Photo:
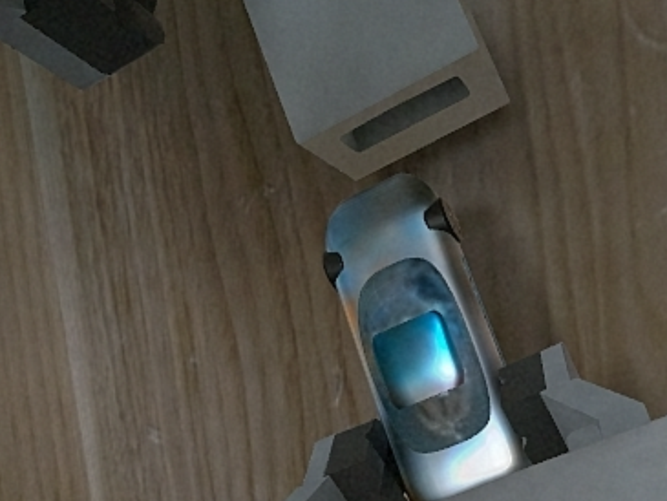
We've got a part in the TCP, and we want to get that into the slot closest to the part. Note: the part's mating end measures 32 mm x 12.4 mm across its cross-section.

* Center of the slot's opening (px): [404, 115]
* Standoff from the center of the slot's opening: 15.6 mm
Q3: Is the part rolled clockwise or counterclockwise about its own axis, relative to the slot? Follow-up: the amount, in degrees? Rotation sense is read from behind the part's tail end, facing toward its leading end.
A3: 0°
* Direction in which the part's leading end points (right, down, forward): [-0.34, -0.91, 0.21]
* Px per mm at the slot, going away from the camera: 1.9
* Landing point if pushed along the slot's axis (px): [348, 130]
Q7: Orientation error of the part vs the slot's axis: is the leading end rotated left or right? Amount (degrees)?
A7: Right, 1°
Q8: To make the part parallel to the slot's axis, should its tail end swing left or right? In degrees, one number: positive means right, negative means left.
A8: 1
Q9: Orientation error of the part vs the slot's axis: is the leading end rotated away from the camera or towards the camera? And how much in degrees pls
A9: Away, 1°
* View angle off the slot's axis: 64°
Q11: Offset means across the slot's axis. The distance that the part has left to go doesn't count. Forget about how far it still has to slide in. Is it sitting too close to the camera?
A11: Yes
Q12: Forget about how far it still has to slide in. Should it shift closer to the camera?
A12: No
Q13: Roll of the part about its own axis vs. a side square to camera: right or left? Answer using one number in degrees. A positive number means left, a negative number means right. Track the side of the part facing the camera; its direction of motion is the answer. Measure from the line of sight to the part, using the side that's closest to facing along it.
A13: 16
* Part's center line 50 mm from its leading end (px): [441, 385]
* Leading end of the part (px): [370, 187]
